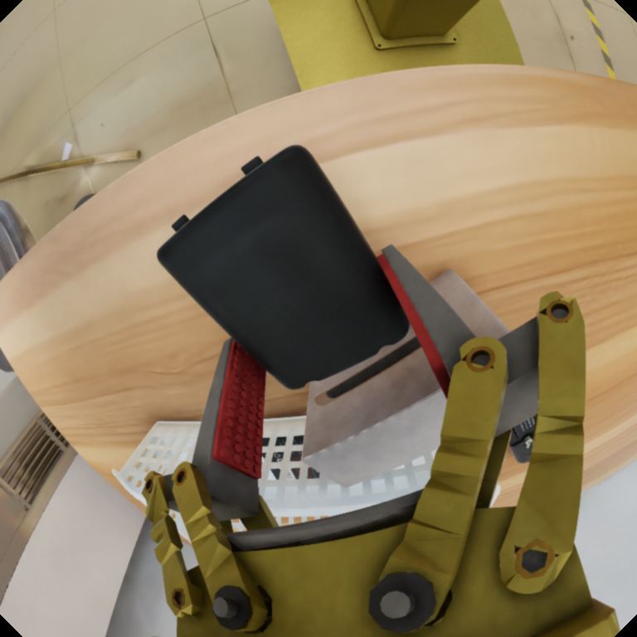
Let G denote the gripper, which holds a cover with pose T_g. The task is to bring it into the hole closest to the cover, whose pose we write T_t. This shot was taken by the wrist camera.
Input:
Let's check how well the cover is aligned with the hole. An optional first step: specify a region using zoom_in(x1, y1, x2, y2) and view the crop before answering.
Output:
zoom_in(150, 90, 500, 440)
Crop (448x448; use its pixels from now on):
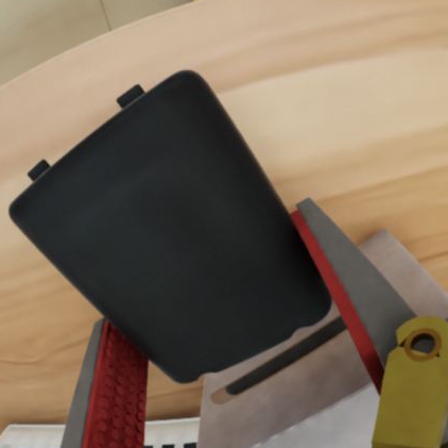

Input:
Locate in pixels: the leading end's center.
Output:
(254, 352)

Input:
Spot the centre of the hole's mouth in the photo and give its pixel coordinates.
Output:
(295, 352)

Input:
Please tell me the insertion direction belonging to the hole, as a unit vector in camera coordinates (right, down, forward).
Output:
[0.65, 0.68, 0.34]

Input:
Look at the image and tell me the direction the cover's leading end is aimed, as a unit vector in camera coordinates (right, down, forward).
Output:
[0.54, 0.67, 0.51]

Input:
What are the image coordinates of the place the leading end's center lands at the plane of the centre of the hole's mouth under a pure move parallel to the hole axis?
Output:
(277, 376)

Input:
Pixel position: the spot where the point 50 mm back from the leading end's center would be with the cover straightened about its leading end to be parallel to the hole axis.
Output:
(152, 248)

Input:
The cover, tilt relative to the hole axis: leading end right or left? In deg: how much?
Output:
Left, 4.4 degrees

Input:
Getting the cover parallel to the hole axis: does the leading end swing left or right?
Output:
Right

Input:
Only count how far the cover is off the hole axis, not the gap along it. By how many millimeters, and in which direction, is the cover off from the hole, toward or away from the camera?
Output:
3.3 mm toward the camera

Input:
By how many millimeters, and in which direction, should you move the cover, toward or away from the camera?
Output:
3.3 mm away from the camera

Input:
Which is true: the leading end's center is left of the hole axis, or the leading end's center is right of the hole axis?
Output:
Left

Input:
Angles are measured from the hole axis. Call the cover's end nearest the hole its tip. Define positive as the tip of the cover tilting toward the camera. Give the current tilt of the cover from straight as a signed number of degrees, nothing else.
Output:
-11.1

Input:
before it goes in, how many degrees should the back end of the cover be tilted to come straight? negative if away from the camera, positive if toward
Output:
-11.1°

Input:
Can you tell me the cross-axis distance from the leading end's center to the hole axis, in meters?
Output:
0.0113 m
